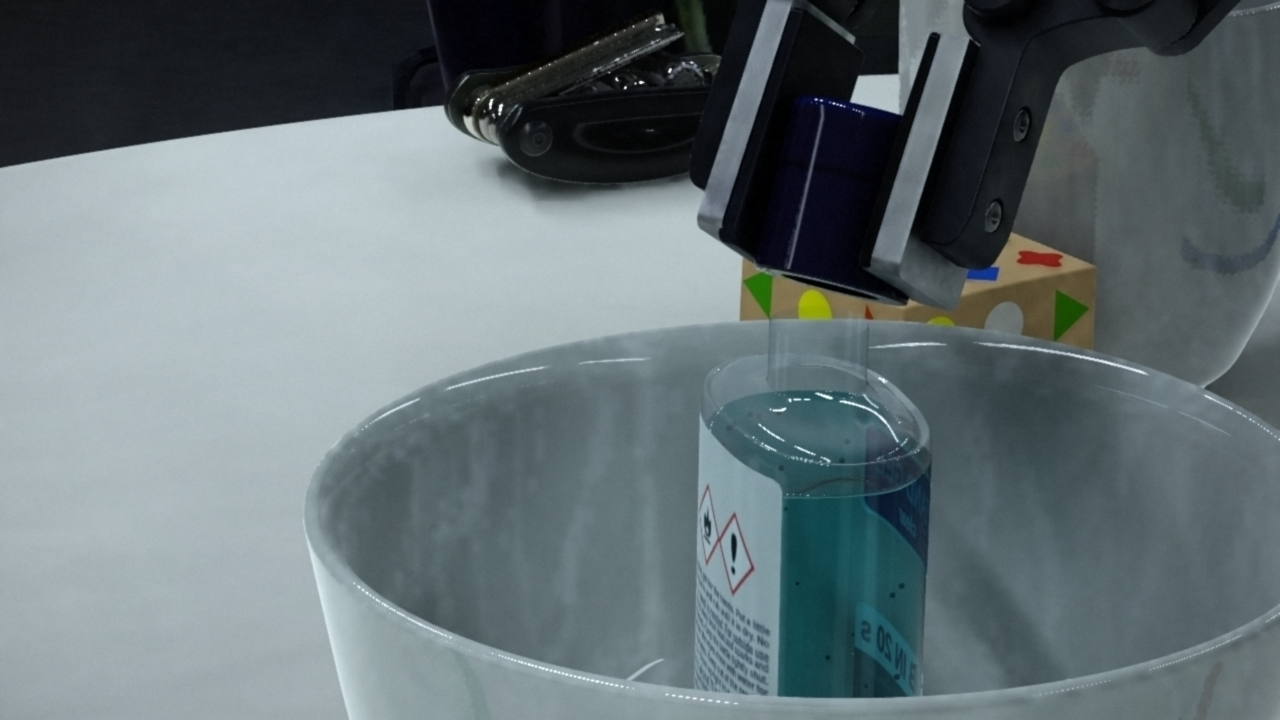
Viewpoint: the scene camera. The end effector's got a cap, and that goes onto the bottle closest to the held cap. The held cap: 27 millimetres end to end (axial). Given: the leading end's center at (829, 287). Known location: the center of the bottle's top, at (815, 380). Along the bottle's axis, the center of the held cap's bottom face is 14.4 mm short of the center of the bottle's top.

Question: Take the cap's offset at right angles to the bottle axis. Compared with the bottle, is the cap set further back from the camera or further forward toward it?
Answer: Further back
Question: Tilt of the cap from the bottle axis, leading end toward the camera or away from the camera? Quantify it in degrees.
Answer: 22 degrees toward
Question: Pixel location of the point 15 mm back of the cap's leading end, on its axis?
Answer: (854, 190)
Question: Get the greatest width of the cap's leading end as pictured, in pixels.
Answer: 159
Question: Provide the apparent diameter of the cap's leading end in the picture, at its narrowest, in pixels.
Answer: 10
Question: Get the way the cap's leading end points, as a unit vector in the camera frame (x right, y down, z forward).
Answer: [-0.25, 0.97, -0.03]
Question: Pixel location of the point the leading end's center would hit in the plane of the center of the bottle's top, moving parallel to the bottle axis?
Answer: (827, 377)
